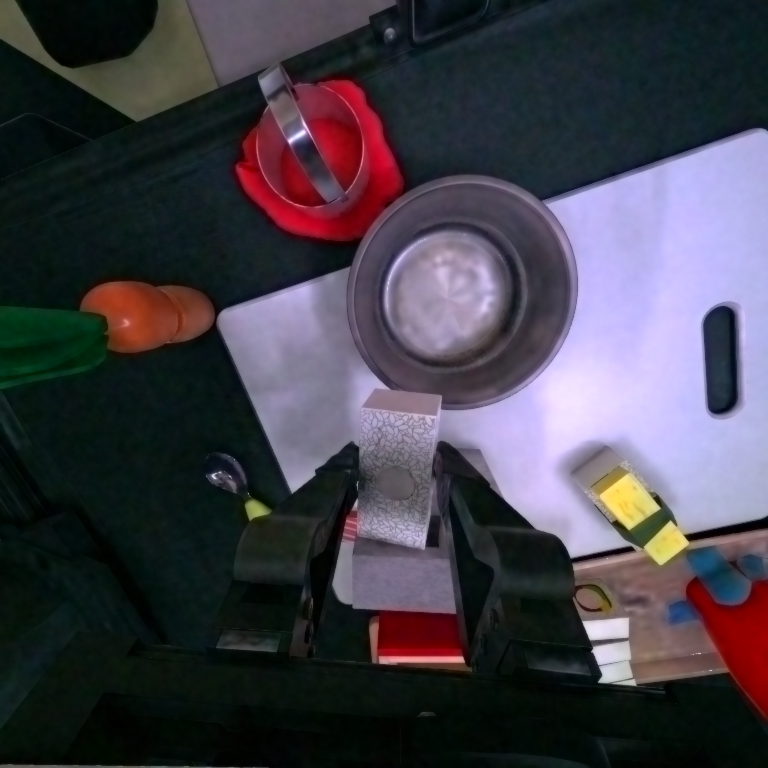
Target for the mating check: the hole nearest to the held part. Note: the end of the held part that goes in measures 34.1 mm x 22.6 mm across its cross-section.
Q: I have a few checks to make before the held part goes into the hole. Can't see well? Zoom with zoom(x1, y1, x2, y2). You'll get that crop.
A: zoom(260, 390, 490, 620)
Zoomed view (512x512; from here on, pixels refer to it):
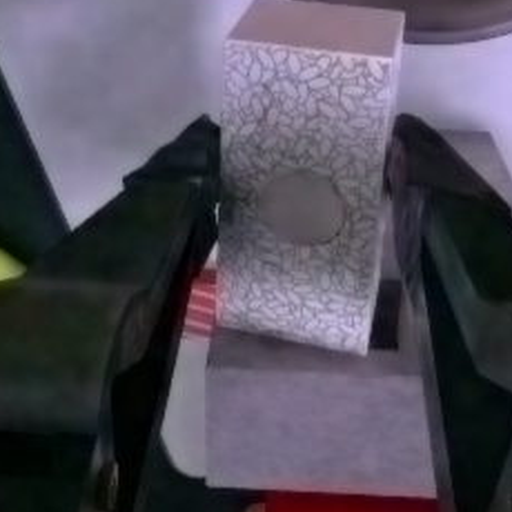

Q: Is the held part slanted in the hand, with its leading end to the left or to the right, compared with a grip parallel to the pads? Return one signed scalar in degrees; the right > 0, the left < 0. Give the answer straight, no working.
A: 3

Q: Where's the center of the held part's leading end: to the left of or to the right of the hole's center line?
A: left

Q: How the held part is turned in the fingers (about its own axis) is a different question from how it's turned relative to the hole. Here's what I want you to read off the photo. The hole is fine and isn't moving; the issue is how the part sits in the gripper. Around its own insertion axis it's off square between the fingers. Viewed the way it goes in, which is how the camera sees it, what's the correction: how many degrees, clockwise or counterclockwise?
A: 11 degrees counterclockwise

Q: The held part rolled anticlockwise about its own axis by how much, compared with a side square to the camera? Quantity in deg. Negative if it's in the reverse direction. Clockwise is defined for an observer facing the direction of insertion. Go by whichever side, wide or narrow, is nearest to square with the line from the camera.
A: -11

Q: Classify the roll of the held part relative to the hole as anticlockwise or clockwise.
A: clockwise

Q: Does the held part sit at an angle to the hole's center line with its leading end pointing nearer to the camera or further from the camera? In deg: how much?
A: 5° further

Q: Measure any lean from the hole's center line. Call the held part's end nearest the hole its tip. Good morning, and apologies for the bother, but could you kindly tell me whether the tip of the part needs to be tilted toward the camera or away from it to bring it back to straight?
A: Toward

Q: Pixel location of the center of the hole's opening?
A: (331, 309)

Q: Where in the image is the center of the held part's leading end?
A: (299, 303)

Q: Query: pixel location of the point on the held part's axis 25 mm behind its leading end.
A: (302, 213)

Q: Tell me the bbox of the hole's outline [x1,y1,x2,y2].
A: [252, 273, 415, 351]

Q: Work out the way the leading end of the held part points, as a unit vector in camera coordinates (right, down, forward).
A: [-0.02, 0.93, 0.37]

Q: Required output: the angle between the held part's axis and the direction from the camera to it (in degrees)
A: 46

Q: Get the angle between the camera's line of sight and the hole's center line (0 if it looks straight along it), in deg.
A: 51

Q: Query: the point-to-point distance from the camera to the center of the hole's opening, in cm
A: 19.0 cm

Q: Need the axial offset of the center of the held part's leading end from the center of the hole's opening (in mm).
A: 1.3

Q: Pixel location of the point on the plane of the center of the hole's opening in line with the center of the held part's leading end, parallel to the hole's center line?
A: (299, 307)

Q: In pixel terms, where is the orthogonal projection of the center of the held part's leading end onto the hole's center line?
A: (332, 305)
